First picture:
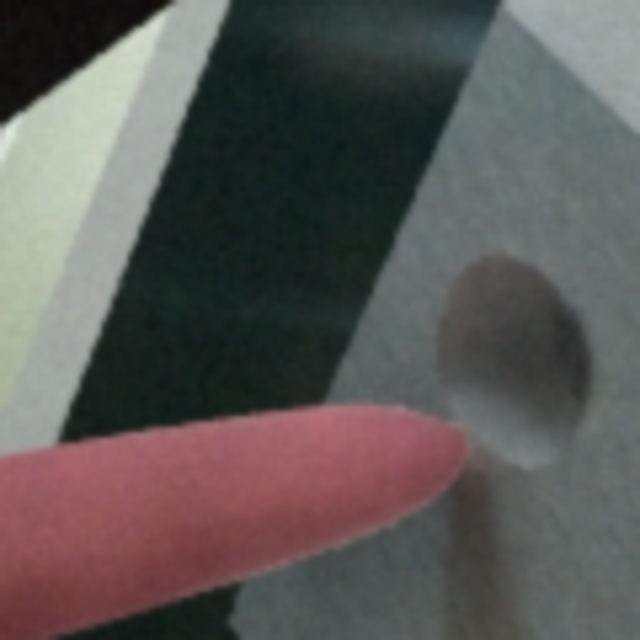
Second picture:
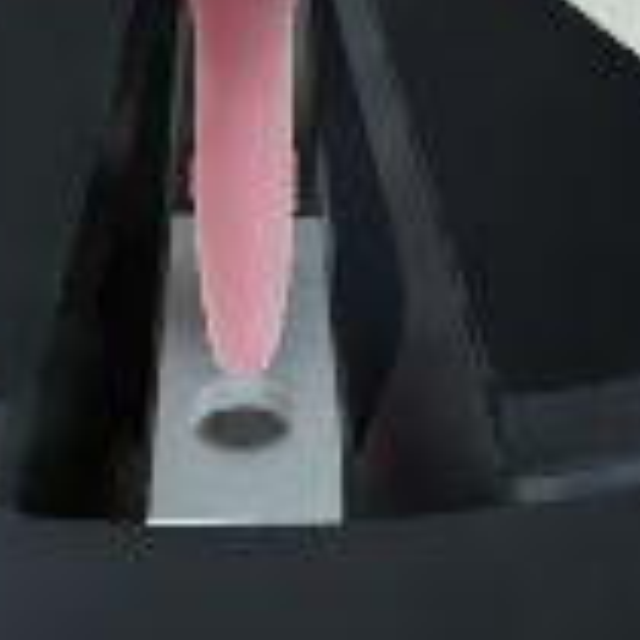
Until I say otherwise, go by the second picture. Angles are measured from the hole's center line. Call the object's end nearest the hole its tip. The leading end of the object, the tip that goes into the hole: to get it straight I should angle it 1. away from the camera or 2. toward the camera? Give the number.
1

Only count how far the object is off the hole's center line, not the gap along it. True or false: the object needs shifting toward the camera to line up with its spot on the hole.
True

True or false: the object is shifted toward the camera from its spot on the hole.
False

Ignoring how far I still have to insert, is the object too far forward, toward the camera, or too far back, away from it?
It's too far back.
